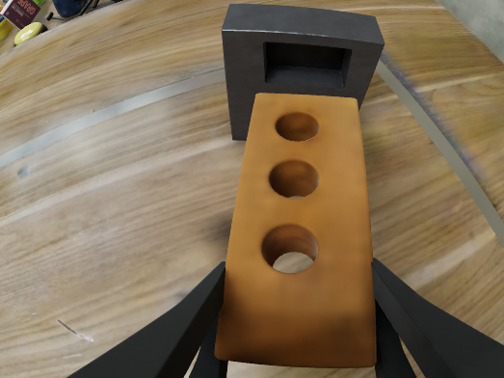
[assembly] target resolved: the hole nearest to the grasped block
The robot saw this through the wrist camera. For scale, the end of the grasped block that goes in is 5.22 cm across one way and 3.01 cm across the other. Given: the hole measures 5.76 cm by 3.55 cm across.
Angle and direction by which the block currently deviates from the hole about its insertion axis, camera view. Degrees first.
5° counterclockwise
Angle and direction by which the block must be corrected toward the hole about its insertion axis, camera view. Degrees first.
5° clockwise
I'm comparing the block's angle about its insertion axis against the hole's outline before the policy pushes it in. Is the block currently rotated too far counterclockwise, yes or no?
Yes.
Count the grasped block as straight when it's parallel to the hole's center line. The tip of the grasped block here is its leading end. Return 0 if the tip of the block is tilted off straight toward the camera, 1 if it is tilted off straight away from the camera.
1
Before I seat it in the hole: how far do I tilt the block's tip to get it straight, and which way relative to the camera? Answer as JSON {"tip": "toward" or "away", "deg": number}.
{"tip": "toward", "deg": 5}
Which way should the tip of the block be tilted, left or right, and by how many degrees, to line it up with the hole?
Left, 3 degrees
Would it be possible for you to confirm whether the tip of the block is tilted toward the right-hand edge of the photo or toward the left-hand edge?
It is tilted toward the right-hand edge.
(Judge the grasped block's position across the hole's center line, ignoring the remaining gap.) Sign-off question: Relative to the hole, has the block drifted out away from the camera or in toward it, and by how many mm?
In toward the camera, 9.0 mm
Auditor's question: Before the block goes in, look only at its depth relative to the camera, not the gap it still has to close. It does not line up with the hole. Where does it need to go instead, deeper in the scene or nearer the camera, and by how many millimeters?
Deeper in the scene, 9.0 mm
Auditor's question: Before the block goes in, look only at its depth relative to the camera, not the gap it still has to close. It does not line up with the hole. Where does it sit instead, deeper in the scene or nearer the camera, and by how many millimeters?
Nearer the camera, 9.0 mm
